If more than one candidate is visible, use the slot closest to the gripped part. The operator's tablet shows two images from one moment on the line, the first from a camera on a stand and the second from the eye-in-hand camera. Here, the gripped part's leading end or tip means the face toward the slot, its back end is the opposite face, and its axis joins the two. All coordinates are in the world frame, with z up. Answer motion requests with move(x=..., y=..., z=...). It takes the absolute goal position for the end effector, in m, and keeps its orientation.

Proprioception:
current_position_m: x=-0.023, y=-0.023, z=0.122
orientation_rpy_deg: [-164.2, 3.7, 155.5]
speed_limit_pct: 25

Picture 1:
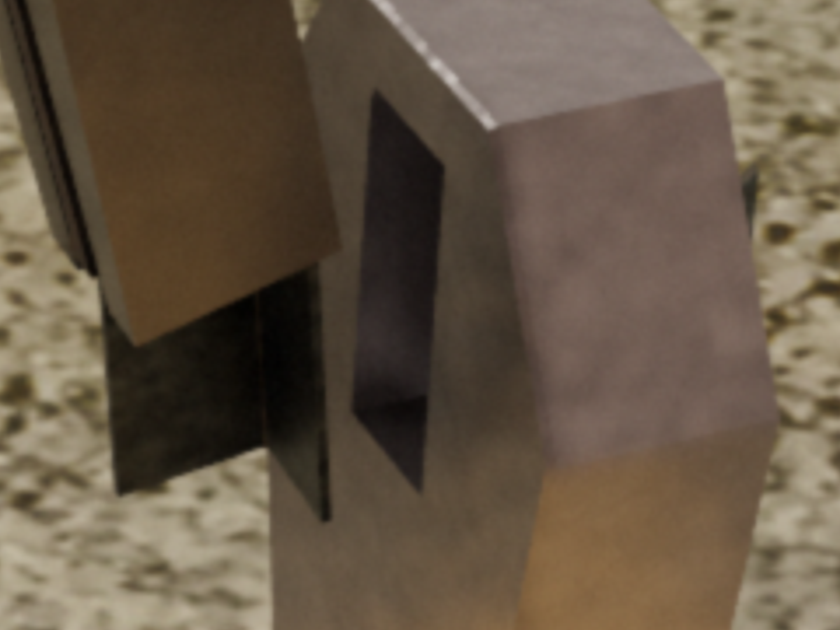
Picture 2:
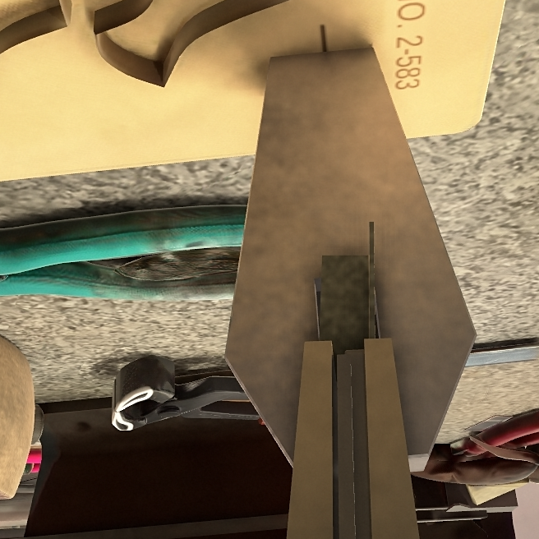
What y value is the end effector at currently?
-0.023 m
